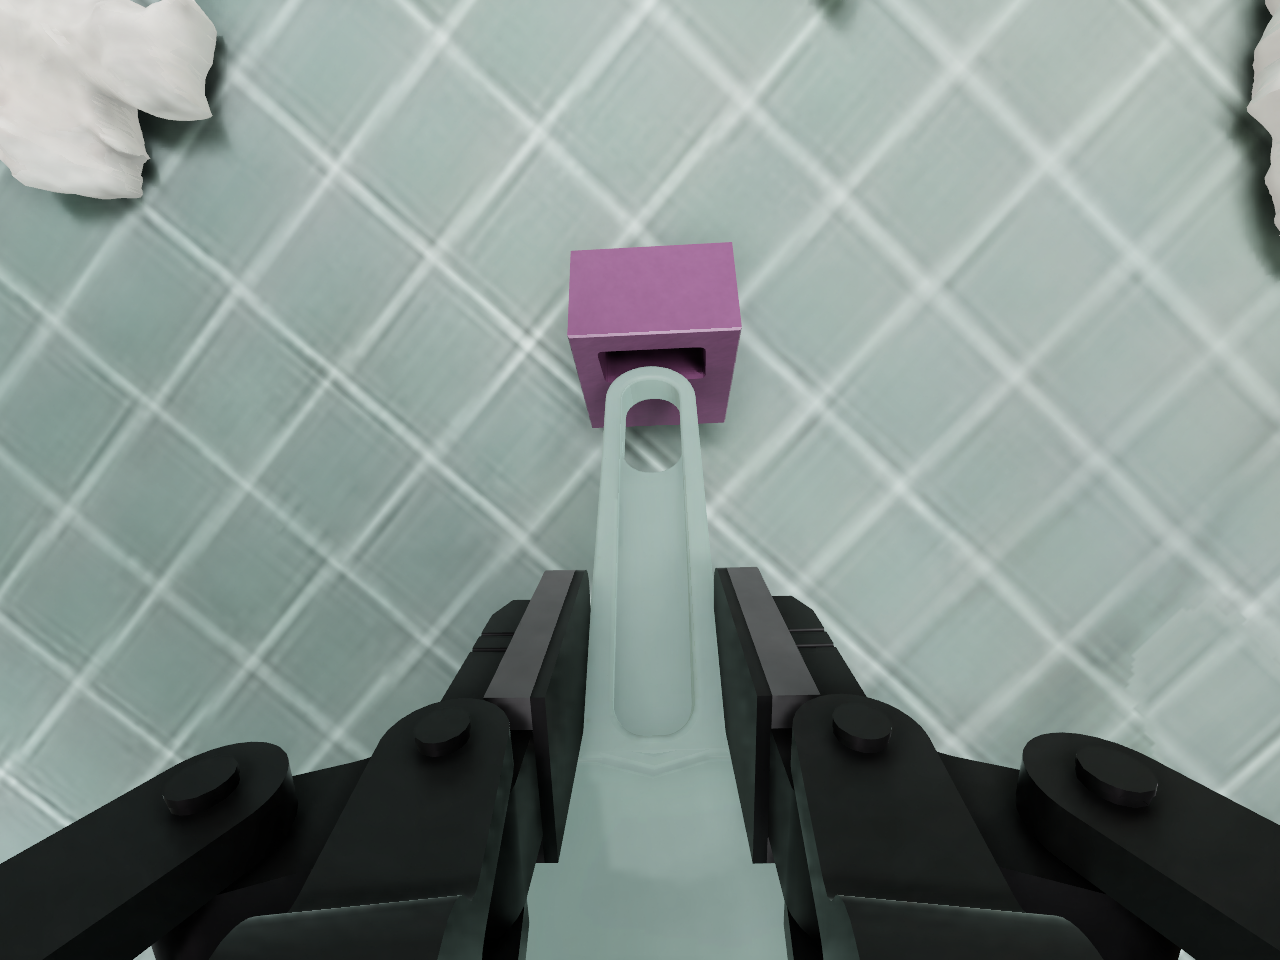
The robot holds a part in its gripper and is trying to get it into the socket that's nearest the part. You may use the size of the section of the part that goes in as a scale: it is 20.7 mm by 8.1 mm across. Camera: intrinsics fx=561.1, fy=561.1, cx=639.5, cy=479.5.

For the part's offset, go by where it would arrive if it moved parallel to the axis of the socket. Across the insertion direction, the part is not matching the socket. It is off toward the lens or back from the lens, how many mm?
Back from the lens, 2.6 mm.
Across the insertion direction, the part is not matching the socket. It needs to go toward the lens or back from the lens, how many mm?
Toward the lens, 2.6 mm.
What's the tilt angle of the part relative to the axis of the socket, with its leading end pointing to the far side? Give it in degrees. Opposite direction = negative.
10
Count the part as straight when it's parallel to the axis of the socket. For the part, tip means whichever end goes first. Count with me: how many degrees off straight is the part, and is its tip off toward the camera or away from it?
10 degrees, away from the camera.
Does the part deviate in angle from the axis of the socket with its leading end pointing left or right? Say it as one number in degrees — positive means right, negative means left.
1
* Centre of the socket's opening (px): (653, 365)
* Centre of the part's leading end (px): (652, 376)
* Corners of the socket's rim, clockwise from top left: (597, 351), (707, 346), (704, 378), (603, 382)
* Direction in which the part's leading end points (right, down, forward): [0.01, -0.83, 0.56]
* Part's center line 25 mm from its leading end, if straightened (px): (655, 471)
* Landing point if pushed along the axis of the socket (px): (652, 372)
